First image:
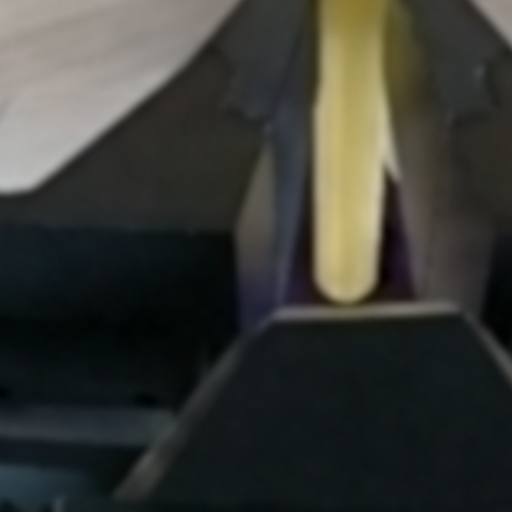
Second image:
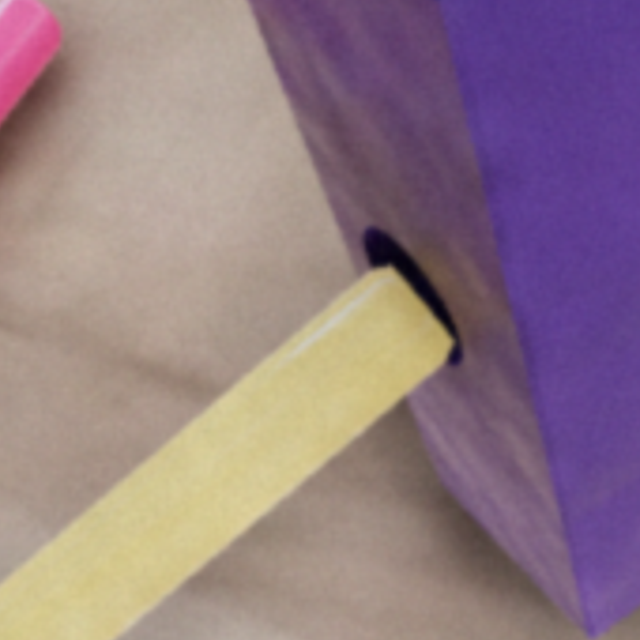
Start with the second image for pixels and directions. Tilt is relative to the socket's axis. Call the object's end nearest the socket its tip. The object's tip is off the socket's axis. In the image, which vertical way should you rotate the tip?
Down

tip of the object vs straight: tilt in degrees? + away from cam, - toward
-14.3°

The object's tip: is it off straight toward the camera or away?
Toward, by 14.3°.

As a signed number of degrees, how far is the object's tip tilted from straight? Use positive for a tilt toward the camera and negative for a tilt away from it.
+14.3°

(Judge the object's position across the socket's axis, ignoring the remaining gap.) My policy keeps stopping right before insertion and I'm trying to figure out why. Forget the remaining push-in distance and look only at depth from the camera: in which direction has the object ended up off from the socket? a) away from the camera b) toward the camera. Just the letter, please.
b
